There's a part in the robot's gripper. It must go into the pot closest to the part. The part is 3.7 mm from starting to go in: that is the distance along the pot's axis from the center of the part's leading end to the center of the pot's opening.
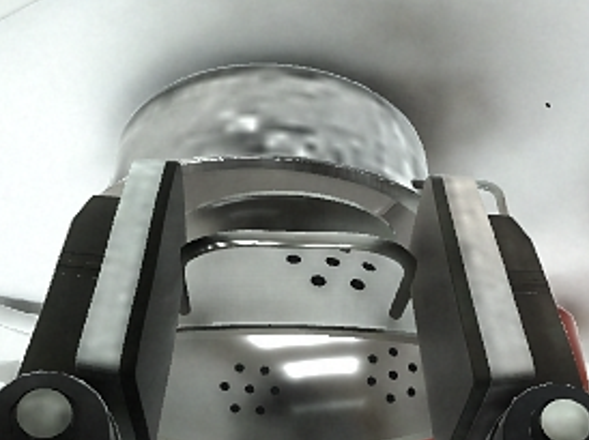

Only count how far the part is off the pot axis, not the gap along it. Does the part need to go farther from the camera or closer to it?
Farther from the camera, by 16.5 mm.
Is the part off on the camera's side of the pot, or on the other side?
the camera's side
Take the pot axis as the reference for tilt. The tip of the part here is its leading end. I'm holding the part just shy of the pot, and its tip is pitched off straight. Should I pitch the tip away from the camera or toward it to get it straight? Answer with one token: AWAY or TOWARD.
AWAY
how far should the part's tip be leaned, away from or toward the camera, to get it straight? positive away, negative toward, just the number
+2°
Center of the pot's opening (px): (267, 271)
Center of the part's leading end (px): (281, 253)
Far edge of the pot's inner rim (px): (266, 336)
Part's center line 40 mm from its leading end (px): (283, 410)
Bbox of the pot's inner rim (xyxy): [96, 172, 438, 336]
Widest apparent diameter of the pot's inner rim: 343 px
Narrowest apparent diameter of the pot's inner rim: 164 px
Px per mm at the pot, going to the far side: 1.7
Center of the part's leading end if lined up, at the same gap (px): (266, 283)
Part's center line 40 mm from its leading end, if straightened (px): (279, 409)
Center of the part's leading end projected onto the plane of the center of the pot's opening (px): (282, 240)
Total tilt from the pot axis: 2°
